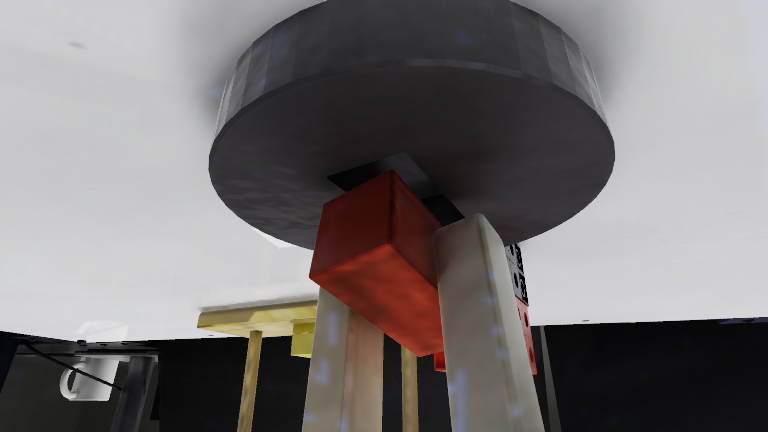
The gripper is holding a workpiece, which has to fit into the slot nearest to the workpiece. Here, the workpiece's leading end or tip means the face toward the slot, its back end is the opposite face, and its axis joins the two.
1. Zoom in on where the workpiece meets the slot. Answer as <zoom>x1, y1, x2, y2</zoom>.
<zoom>230, 50, 550, 370</zoom>
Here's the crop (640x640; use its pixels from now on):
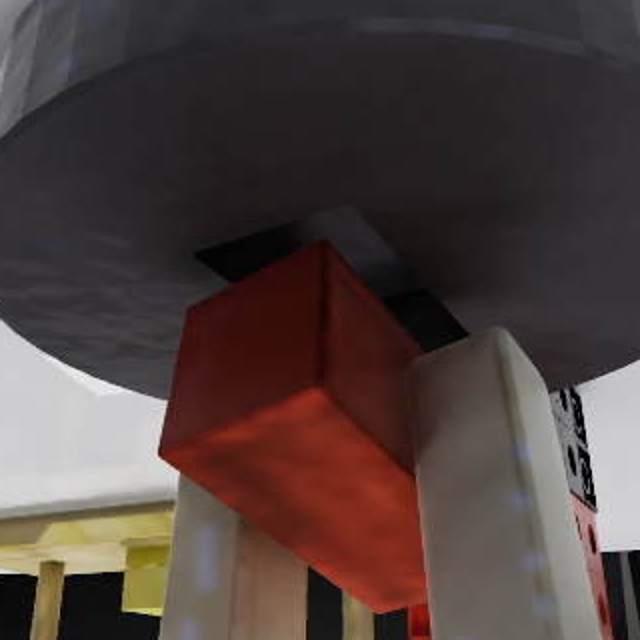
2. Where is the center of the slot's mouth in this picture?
[353, 306]
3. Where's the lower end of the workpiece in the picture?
[353, 377]
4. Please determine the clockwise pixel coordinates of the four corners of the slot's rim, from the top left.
[189, 253], [349, 203], [483, 349], [356, 374]
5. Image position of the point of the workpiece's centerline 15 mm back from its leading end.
[353, 447]
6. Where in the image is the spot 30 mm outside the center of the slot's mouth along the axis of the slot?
[357, 465]
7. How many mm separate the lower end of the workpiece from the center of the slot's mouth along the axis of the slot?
14.1 mm
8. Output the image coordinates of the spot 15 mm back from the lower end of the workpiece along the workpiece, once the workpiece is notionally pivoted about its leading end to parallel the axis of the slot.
[355, 460]
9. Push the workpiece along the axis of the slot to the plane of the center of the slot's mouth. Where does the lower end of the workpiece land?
[352, 307]
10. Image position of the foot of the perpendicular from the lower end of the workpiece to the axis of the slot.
[355, 377]
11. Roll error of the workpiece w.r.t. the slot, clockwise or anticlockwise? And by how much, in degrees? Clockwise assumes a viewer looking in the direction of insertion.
5° anticlockwise
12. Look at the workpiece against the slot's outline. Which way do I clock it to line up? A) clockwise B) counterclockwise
A
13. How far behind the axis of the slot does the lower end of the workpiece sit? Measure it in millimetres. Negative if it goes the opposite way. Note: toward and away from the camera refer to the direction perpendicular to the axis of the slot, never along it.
+0.1
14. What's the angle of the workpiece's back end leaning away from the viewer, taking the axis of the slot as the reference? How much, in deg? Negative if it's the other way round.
-18
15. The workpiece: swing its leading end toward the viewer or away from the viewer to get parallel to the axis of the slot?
Toward
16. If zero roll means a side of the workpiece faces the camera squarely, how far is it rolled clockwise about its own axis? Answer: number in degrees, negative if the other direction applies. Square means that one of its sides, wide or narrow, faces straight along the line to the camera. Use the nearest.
-32
